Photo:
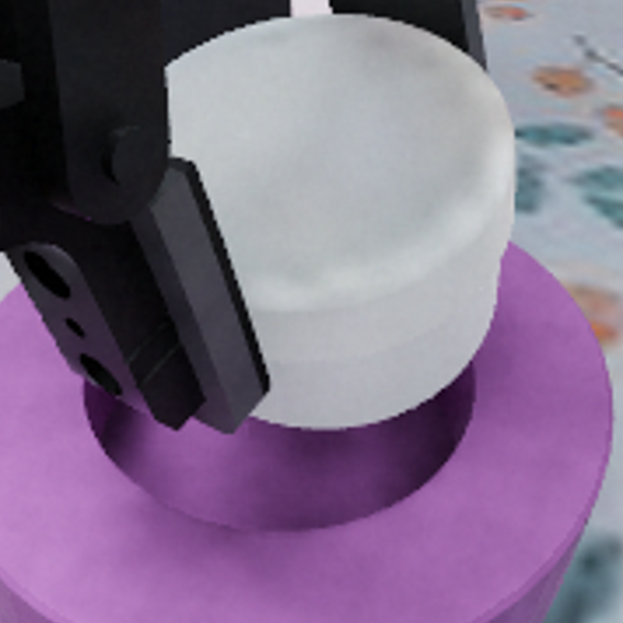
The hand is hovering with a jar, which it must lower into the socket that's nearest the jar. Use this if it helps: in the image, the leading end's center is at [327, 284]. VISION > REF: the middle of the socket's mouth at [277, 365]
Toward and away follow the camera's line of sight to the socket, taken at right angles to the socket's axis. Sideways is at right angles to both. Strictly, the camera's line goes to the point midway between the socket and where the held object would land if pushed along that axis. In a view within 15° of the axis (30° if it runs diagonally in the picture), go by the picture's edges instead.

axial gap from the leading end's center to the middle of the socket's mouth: 6.9 mm
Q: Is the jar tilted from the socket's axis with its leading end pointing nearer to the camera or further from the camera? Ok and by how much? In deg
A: further, 10.6°
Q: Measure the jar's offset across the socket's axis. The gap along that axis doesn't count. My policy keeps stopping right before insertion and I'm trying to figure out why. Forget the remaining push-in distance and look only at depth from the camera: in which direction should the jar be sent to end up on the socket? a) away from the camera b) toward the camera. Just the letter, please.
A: b
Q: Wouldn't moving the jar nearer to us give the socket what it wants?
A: Yes
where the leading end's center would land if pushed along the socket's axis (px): [326, 321]
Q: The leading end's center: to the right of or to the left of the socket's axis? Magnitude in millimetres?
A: right, 7.3 mm
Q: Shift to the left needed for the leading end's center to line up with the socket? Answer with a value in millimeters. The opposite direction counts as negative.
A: +7.3
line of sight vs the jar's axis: 41.8°
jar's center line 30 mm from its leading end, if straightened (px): [324, 100]
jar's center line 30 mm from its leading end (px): [300, 126]
